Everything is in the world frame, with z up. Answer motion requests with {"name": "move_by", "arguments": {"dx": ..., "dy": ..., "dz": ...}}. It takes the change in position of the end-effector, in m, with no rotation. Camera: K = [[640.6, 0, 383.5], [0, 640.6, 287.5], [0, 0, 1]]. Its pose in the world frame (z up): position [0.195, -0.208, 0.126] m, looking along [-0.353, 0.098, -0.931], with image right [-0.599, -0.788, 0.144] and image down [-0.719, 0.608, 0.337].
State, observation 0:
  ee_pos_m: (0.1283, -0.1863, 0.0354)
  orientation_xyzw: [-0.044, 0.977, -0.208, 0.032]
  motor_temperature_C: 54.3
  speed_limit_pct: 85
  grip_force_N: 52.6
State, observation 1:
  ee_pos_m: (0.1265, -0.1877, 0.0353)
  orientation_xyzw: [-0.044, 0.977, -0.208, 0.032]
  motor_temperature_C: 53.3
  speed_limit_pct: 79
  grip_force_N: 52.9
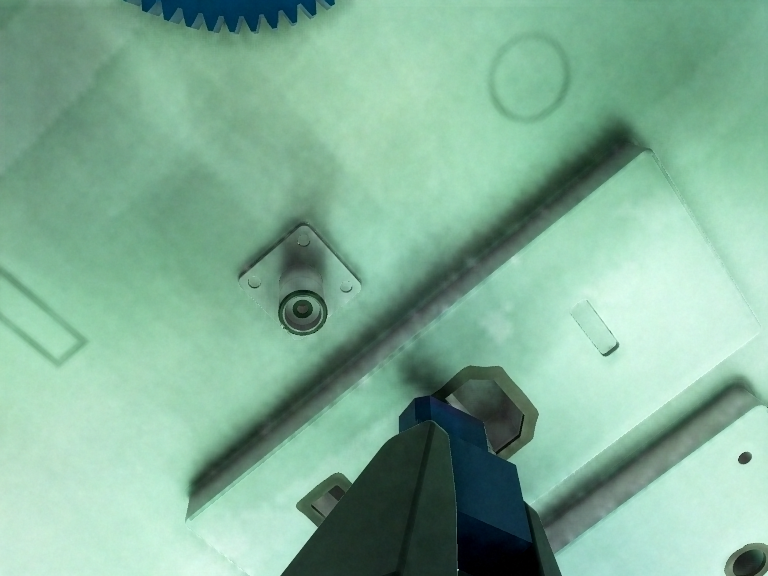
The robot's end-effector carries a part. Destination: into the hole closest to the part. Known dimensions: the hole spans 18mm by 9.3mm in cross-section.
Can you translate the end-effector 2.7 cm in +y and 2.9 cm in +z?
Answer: {"name": "move_by", "arguments": {"dx": 0.0000, "dy": 0.0270, "dz": 0.0290}}
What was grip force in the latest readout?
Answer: 52.9 N
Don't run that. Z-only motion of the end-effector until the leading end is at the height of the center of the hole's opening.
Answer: {"name": "move_by", "arguments": {"dx": 0.0000, "dy": 0.0000, "dz": -0.0056}}
